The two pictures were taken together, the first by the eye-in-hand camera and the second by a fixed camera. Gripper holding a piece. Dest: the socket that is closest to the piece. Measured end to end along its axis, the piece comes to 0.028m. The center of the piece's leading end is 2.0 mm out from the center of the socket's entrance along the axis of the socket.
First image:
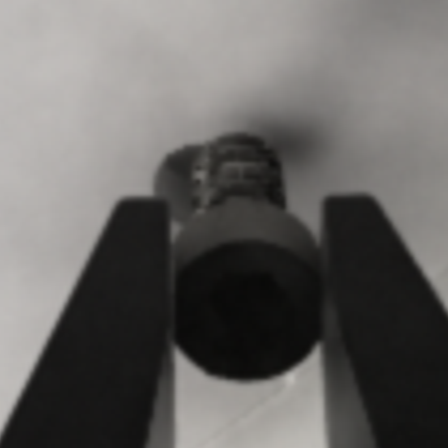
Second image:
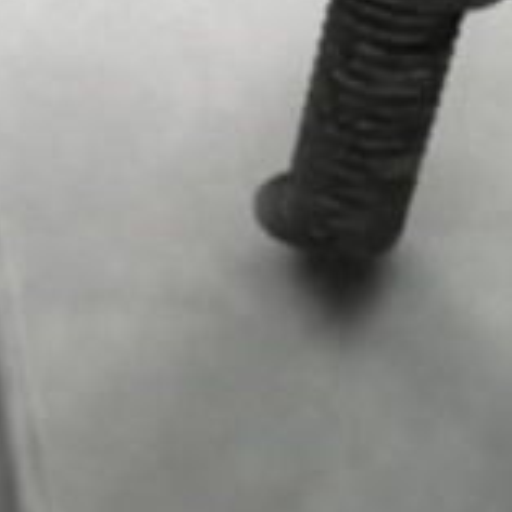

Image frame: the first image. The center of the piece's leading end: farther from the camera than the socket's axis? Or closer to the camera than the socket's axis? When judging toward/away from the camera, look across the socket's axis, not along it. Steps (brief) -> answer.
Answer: The first image: leading end at [236, 172], socket at [203, 186]
The second image: leading end at [340, 220], socket at [317, 208]
Let g be the gap along the axis, d the offset away from the first image's camera, and s the offset to the right in the first image
s ≈ 3.1 mm
In the first image it looks -1.1 mm out along the axis: 0.5 g + 0.87 d - 0.01 s = -1.1
In the second image it looks -0.6 mm out along the axis: 0.79 g + 0.13 d - 0.59 s = -0.6
Solving: g = 1.9 mm, d = -2.3 mm
Answer: Closer
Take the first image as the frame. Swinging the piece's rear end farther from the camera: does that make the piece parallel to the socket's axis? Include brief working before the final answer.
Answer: If it were straight, the piece would be seen about 30° from end-on
It's seen about 23° from end-on
Its rear end leans 30 - 23 = 7° closer to the camera, so its leading end points farther from the camera
Answer: Yes
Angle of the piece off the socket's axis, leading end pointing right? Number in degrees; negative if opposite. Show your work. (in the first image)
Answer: Leading end at [236, 172]
20 mm back along its center line: [244, 267]
If it were straight, that would be at [248, 291]
The difference has a component of 2.1 px left
At about 12.17 px/mm, that's 2.1 / 12.17 = 0.2 mm
Its rear end leans asin(0.2 / 20) = 1° that way, so its leading end points right
Answer: 1
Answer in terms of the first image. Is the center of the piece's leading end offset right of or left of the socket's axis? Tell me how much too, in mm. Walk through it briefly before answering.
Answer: Leading end at [236, 172], socket at [203, 186]
Gap along the axis ≈ 2.0 mm
Pushed straight in, it lands at [235, 161]
Its miss has a component of 34.0 px right
Scale that way ≈ 10.89 px/mm
Offset = 34.0 / 10.89 = 3.1 mm
Answer: Right, 3.1 mm
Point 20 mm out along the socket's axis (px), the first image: [211, 305]
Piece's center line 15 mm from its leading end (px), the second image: [389, 32]
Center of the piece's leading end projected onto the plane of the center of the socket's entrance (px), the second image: [338, 244]
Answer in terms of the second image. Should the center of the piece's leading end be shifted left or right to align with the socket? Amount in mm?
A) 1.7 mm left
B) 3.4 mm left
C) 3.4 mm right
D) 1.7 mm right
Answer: A
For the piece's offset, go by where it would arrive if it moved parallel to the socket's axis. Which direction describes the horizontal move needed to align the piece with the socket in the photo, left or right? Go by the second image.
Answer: Left
